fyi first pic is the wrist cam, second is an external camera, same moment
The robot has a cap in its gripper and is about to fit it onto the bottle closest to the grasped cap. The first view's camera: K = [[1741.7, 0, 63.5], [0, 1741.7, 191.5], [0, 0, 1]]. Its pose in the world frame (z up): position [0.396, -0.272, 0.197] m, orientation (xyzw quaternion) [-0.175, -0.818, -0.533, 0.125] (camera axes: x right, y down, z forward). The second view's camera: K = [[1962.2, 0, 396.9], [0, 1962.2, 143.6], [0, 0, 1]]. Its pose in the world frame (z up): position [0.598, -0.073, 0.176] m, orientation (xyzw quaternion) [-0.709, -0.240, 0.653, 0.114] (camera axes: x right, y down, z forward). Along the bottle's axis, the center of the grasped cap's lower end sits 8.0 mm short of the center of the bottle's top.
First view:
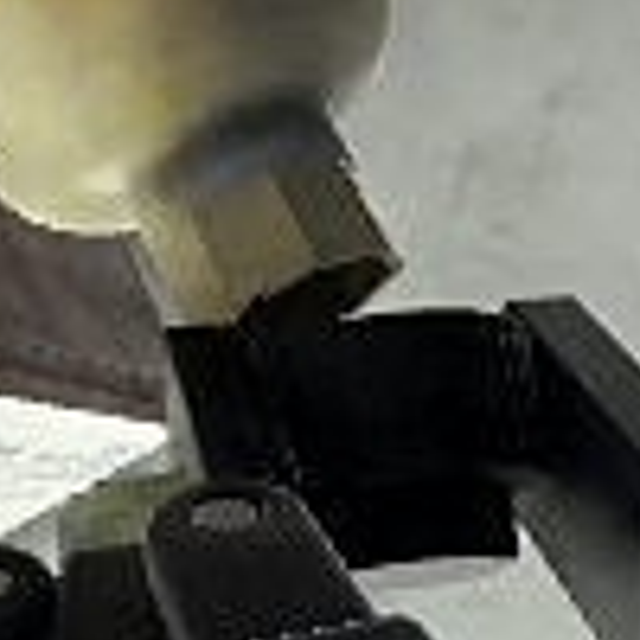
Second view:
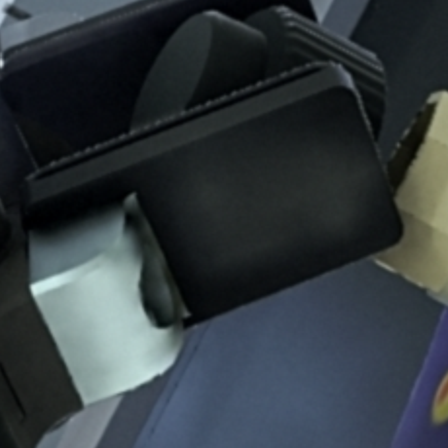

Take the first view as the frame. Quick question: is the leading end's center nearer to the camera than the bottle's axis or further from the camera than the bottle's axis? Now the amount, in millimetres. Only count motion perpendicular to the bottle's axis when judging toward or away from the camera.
Nearer, 3 mm

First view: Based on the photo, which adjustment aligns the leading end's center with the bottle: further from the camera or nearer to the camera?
Further

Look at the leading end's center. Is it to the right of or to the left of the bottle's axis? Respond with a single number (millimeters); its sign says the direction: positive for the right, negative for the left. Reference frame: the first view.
+4

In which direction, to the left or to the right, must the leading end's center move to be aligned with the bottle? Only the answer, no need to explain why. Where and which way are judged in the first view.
Left

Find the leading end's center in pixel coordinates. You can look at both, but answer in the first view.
(376, 353)

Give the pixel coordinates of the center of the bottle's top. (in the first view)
(303, 308)

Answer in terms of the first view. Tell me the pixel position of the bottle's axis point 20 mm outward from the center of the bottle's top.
(400, 494)

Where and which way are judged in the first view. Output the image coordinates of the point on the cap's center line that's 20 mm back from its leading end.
(413, 569)

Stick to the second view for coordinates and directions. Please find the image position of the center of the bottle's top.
(396, 170)

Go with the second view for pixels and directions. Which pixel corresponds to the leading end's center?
(320, 158)

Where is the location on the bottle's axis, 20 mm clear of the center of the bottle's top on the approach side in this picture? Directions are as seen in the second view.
(243, 87)

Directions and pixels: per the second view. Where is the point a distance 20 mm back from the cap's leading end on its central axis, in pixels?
(174, 85)

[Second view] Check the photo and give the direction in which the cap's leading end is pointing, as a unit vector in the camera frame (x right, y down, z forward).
[0.81, 0.41, 0.42]

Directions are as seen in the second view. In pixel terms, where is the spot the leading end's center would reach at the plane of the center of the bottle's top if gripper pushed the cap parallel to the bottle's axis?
(380, 190)

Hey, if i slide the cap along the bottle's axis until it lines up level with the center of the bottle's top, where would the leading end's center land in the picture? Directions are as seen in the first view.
(337, 280)

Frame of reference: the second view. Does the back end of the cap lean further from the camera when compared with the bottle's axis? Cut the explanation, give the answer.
No

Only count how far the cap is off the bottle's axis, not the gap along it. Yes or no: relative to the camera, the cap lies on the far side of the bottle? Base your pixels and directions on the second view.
Yes

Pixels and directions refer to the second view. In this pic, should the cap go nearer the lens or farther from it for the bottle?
Nearer
